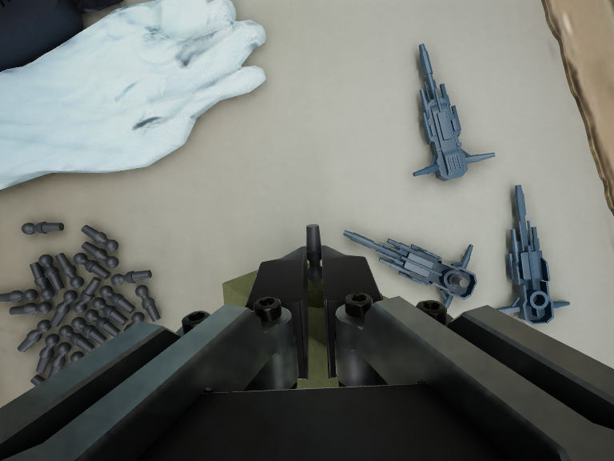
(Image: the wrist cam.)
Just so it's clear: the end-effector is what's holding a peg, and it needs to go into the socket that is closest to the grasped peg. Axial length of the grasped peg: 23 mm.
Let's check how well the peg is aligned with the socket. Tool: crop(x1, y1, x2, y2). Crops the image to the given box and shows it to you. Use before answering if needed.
crop(240, 200, 370, 330)
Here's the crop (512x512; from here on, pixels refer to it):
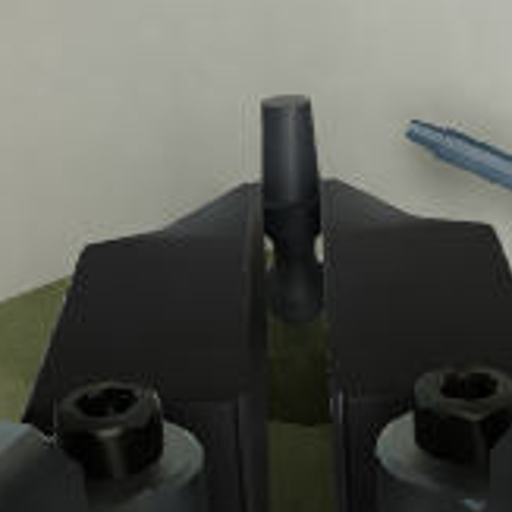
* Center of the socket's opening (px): (307, 387)
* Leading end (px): (299, 323)
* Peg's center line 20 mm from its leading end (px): (288, 131)
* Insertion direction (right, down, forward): [0.00, 0.94, 0.33]
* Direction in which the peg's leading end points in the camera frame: [0.06, 0.96, 0.27]
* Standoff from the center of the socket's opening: 2 mm
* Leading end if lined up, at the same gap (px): (308, 372)
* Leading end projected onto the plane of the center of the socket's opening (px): (298, 337)

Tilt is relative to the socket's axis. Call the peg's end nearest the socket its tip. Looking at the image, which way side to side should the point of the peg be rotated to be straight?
Left

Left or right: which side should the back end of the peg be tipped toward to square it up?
Right

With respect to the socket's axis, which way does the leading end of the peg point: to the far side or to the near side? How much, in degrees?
Near side, 3.5°

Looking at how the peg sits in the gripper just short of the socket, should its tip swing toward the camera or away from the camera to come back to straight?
Its tip should swing 3.5° away from the camera.

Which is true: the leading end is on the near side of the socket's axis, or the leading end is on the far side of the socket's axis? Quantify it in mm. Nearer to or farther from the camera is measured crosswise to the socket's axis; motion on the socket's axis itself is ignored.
Far side, 10 mm

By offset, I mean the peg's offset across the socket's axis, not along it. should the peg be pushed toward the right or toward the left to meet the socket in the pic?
toward the right

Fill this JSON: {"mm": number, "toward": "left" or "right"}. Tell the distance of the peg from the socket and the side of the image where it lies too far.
{"mm": 1, "toward": "left"}
